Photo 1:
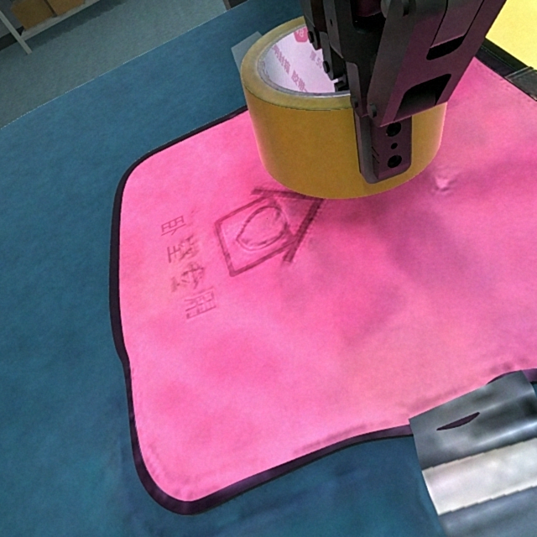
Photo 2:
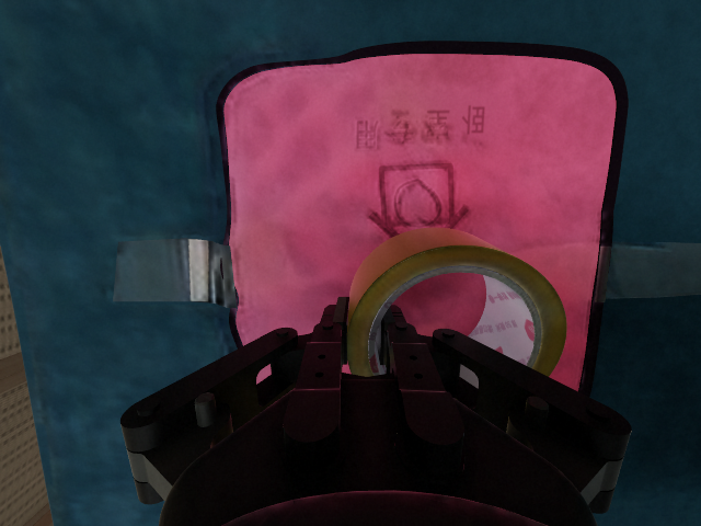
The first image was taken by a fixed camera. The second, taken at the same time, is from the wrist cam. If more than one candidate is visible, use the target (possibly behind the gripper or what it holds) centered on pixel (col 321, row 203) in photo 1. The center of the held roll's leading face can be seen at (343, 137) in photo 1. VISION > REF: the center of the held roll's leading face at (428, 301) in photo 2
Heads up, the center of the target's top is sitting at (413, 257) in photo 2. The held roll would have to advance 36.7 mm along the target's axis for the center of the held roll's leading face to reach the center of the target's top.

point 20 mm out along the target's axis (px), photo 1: (312, 179)
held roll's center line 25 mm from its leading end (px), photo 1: (341, 96)
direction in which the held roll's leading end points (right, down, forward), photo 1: [0.18, 0.63, 0.76]
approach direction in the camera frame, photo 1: [0.33, 0.58, 0.74]
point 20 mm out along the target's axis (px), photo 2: (419, 261)
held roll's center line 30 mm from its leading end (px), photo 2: (442, 325)
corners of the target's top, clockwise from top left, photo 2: (216, 54), (625, 49), (578, 428), (241, 427)
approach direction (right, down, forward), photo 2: [0.01, -0.14, 0.99]
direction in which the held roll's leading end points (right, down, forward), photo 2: [0.02, -0.29, 0.96]
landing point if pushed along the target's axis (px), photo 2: (415, 288)
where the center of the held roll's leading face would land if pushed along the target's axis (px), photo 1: (355, 184)
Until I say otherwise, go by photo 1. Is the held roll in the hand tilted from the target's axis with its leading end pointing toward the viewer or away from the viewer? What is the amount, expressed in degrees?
toward, 1 degree
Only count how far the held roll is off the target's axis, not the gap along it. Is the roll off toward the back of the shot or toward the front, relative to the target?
Toward the back
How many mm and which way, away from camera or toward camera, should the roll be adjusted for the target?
6.0 mm toward the camera.
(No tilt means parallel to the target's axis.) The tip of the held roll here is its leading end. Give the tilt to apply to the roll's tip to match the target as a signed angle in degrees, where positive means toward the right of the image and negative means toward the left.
+9°
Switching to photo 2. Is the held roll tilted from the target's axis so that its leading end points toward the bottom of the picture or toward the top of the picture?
up
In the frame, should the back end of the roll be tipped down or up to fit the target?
up
